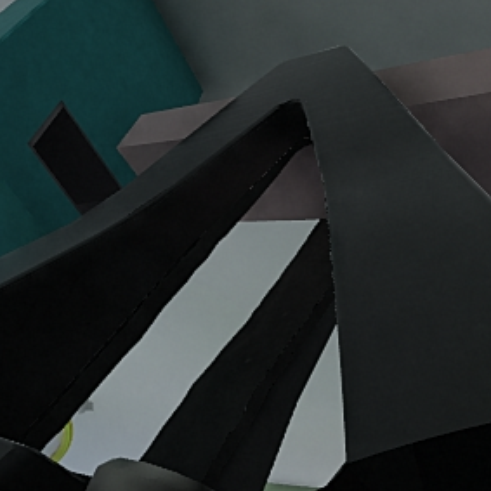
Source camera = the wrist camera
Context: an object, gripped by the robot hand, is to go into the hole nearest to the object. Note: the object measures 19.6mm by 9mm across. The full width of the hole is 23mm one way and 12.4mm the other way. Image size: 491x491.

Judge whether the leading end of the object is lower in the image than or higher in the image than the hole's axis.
Lower
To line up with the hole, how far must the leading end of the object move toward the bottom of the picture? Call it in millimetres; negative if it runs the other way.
-2.6
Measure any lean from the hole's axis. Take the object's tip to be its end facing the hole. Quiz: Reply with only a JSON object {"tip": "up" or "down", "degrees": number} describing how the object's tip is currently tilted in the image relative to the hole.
{"tip": "up", "degrees": 5.8}
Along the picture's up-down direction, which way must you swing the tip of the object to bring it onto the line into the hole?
Downward
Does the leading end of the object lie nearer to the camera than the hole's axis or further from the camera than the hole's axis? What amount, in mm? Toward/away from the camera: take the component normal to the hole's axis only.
7.0 mm further
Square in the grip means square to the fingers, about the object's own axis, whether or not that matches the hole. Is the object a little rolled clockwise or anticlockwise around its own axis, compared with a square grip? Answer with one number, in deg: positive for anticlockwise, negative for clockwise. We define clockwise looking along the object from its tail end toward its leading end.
+1.5
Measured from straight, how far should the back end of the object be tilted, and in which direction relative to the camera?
12.9°, away from the camera
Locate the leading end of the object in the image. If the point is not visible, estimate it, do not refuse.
(157, 169)
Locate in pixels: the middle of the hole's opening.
(82, 173)
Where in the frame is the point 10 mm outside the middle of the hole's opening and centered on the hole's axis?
(124, 163)
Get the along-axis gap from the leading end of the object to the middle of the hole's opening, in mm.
12.1
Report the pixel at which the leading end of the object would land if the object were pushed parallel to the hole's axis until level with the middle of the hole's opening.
(108, 181)
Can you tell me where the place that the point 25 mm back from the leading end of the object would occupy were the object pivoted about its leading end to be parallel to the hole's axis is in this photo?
(281, 139)
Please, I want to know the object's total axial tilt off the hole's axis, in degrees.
14.2
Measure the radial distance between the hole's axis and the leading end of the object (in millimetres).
7.5
